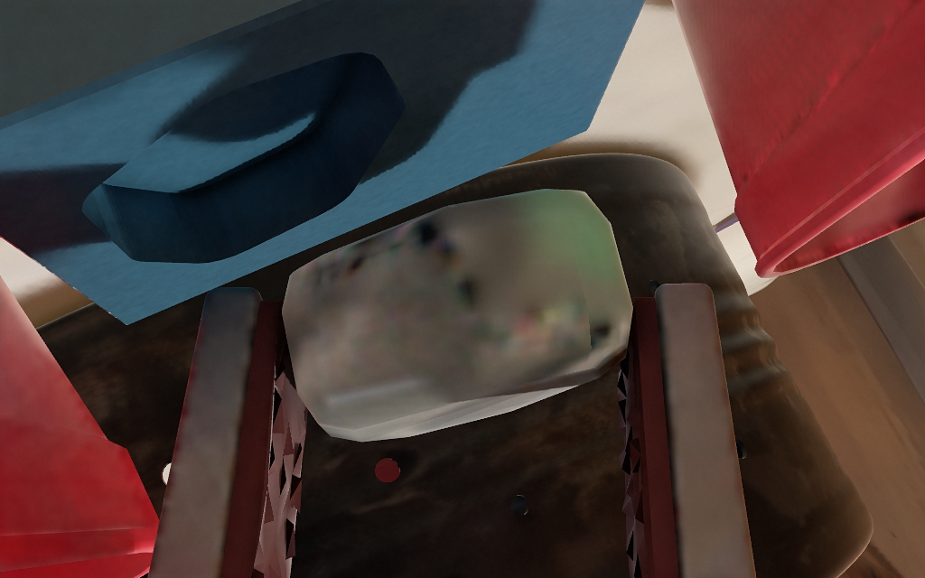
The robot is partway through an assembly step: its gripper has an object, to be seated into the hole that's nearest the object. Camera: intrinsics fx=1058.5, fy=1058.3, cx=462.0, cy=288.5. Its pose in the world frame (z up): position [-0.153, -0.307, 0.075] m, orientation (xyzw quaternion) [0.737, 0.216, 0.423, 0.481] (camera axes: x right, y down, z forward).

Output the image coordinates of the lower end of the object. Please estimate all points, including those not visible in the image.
(440, 252)
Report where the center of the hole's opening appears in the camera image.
(261, 177)
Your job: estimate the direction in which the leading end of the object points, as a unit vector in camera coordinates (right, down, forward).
[-0.23, -0.96, 0.19]
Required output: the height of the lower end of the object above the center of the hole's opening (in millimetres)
16.2
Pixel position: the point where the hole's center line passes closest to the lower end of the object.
(319, 310)
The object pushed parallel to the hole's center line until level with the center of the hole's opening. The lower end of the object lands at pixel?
(379, 121)
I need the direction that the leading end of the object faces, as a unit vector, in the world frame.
[0.12, 0.16, -0.98]
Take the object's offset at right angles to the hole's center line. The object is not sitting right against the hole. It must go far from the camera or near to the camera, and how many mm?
Far from the camera, by 1.4 mm.
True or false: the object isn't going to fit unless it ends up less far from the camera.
False
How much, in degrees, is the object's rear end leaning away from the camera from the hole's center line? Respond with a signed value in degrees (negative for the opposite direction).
0
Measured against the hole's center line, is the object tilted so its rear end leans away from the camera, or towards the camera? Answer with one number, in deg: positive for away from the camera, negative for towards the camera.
0
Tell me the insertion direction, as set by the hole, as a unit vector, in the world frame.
[0.00, 0.00, -1.00]
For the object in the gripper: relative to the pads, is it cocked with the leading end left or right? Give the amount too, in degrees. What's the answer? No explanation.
13° left
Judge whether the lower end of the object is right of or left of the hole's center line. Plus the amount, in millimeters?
14.2 mm right
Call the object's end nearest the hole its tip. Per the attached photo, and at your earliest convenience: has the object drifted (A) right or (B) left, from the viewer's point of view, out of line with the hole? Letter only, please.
A
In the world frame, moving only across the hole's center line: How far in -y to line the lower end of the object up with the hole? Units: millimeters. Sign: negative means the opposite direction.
12.3
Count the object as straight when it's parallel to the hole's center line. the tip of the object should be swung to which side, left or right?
left
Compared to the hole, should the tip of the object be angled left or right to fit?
Left.
